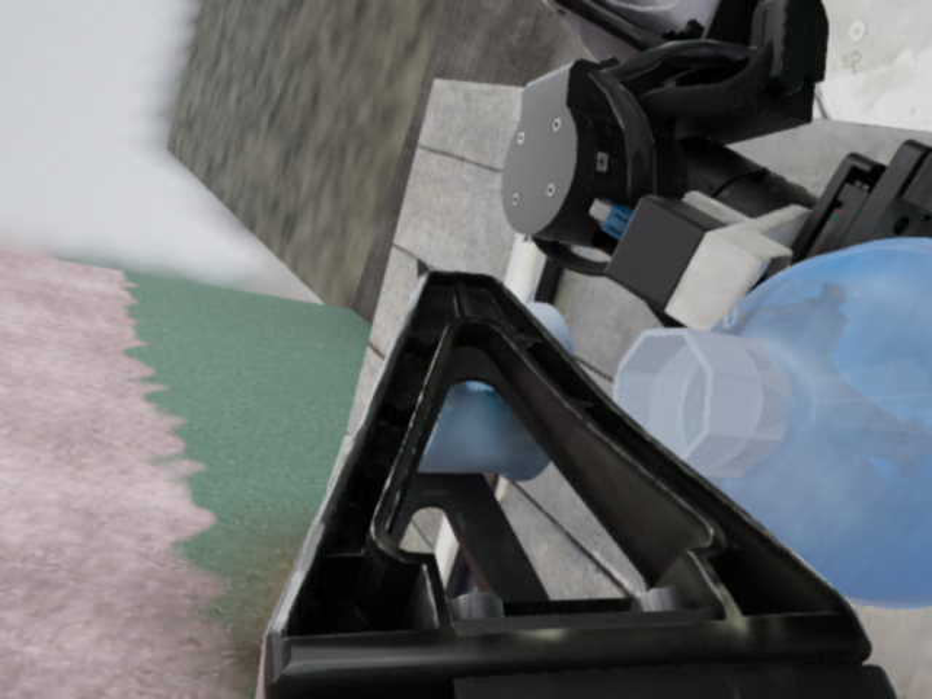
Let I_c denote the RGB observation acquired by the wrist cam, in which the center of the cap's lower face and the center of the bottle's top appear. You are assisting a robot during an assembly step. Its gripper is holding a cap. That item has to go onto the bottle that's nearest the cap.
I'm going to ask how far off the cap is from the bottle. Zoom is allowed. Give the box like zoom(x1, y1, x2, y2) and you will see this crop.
zoom(350, 160, 760, 570)
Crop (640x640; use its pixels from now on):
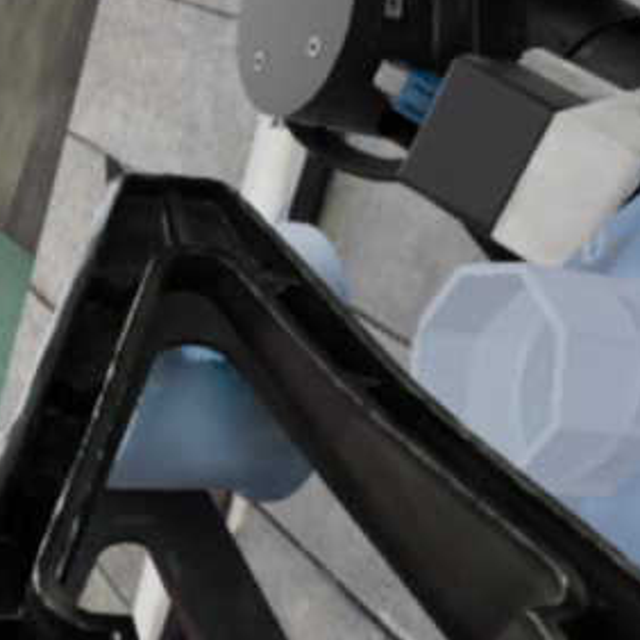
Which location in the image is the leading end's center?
(278, 362)
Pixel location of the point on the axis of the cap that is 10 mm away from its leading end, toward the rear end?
(200, 352)
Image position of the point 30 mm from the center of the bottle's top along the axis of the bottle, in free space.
(271, 343)
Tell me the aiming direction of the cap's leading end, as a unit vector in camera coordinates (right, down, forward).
[0.93, 0.13, 0.36]
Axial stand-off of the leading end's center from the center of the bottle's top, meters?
0.0227 m
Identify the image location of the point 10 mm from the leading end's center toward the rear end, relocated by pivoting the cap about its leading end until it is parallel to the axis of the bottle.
(205, 352)
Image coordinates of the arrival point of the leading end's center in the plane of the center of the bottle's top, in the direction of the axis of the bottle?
(428, 381)
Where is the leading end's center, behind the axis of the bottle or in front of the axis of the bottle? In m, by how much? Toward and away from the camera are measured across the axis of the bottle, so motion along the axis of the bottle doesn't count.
0.0094 m behind
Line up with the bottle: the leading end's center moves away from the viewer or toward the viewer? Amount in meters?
0.0094 m toward
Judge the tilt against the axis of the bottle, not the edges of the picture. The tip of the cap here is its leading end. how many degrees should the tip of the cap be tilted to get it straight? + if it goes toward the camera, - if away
-8°
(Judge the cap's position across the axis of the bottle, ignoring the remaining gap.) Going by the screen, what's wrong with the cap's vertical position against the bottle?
It's low
